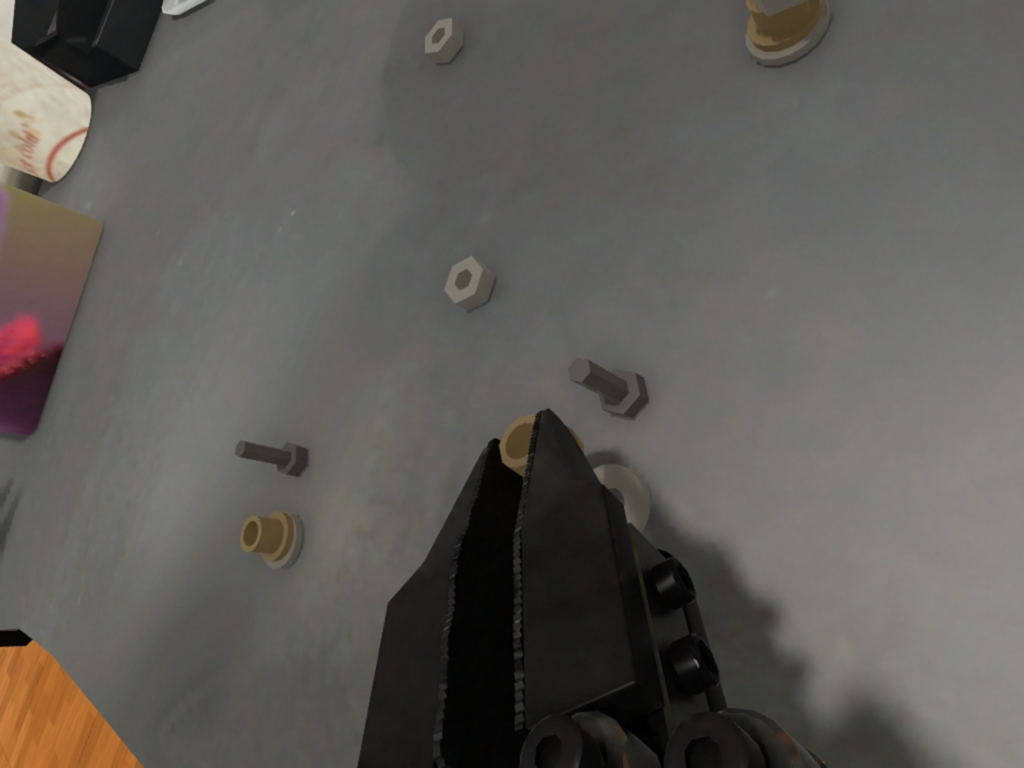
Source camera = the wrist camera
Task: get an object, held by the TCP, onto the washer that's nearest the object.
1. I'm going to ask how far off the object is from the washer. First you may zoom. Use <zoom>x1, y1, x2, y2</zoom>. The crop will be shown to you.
<zoom>500, 370, 700, 570</zoom>
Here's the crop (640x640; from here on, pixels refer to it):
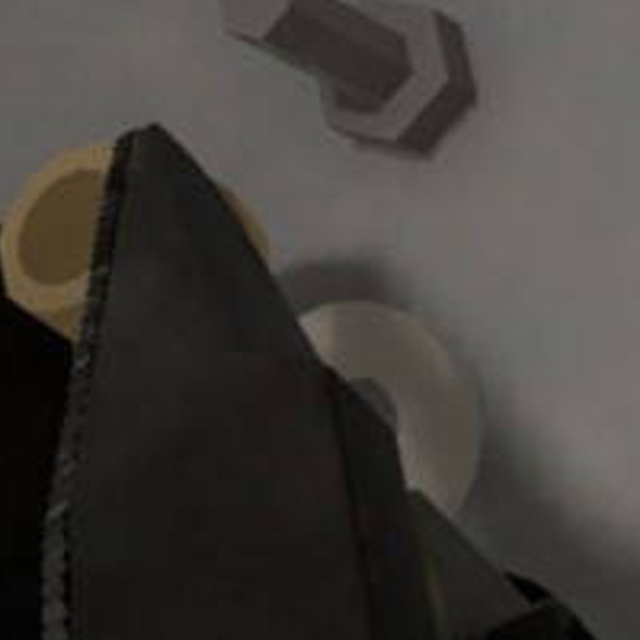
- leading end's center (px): (165, 297)
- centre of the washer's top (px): (347, 430)
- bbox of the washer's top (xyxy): [237, 299, 464, 563]
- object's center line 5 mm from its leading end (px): (112, 258)
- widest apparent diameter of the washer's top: 264 px
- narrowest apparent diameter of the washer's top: 226 px
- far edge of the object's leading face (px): (78, 277)
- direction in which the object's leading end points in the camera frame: [0.61, 0.49, 0.62]
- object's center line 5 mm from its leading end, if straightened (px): (114, 281)
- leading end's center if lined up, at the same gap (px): (192, 389)
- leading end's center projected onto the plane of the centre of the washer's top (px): (319, 345)
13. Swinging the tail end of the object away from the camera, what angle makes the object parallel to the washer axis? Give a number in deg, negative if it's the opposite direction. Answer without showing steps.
-8
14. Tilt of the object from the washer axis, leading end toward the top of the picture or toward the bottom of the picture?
down
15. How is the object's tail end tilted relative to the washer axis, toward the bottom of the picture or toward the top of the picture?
up
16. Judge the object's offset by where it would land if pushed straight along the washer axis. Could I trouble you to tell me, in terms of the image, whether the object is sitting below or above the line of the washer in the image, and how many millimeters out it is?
Above, 4.5 mm
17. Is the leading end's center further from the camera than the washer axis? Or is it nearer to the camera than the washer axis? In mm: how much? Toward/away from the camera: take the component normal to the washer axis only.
3.4 mm further
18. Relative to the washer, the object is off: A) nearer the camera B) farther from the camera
B
